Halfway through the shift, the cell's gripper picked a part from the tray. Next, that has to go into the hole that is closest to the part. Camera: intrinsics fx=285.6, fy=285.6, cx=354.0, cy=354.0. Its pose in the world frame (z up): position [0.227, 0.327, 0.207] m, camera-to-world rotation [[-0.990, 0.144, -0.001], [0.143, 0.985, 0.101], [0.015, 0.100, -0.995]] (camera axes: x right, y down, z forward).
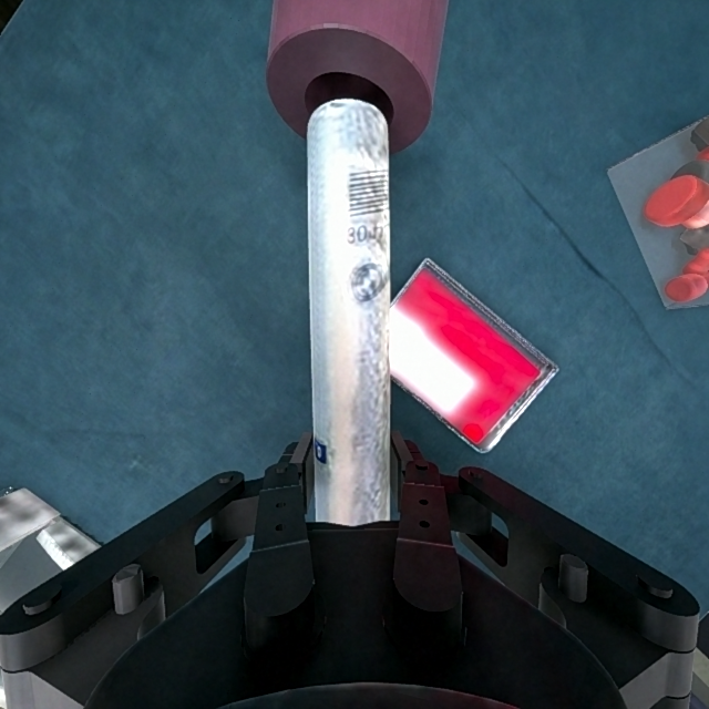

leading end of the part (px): [347, 127]
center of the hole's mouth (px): [349, 110]
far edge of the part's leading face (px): [344, 151]
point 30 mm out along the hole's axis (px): [339, 183]
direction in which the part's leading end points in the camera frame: [-0.01, -1.00, -0.10]
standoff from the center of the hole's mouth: 4 mm
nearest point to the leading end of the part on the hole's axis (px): [348, 121]
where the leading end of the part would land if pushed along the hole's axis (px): [348, 117]

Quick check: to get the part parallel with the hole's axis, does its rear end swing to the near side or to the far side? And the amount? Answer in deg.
far side, 1.1°

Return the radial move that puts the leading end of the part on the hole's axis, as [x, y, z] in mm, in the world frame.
[-0.2, 0.1, 3.8]

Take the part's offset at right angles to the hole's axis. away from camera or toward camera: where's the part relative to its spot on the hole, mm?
away from camera, 4 mm

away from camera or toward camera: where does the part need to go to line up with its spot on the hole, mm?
toward camera, 4 mm

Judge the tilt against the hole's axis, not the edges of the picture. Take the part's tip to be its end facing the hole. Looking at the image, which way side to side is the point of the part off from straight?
Left

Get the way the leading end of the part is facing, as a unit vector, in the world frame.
[-0.13, -0.99, 0.00]

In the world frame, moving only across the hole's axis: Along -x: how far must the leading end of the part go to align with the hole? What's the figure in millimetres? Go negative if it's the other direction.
0
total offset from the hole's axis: 4 mm
